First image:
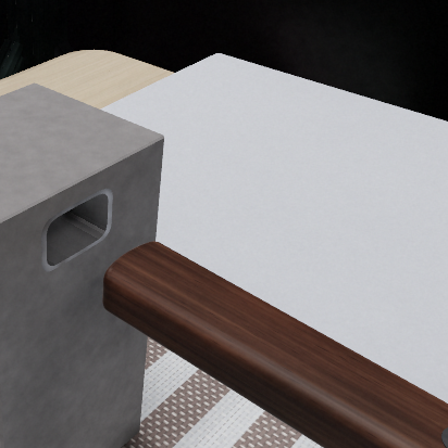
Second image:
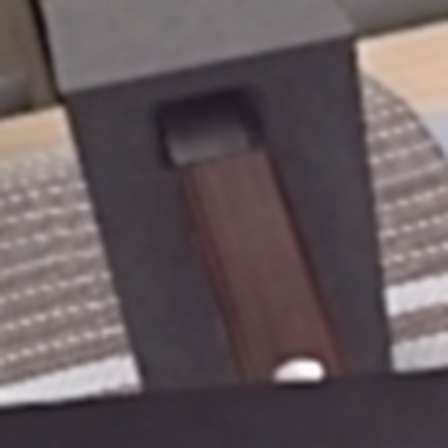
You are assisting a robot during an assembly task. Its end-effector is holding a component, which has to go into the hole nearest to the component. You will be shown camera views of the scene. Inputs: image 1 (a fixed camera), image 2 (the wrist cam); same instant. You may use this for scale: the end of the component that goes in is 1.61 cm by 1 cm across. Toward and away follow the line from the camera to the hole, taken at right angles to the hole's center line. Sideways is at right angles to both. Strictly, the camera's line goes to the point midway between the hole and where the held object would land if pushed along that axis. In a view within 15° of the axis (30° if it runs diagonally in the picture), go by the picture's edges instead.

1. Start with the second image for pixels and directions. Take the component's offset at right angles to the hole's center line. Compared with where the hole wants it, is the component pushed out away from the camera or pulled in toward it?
Pushed out

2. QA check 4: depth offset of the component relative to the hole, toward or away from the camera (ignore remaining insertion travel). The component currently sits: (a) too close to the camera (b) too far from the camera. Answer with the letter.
b

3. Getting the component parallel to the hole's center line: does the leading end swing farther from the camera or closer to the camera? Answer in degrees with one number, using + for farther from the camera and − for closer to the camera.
0.5

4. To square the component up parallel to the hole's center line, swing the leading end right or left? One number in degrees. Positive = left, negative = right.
0.6
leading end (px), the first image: [123, 270]
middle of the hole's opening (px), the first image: [78, 229]
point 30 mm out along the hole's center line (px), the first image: [203, 299]
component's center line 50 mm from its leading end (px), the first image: [376, 421]
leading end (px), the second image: [228, 180]
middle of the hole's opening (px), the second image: [209, 127]
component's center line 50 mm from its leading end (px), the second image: [287, 357]
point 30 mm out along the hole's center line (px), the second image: [240, 214]
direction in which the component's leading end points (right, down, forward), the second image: [-0.25, -0.62, 0.74]
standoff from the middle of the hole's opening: 11.6 mm
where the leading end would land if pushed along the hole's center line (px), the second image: [217, 148]
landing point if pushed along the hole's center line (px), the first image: [79, 244]
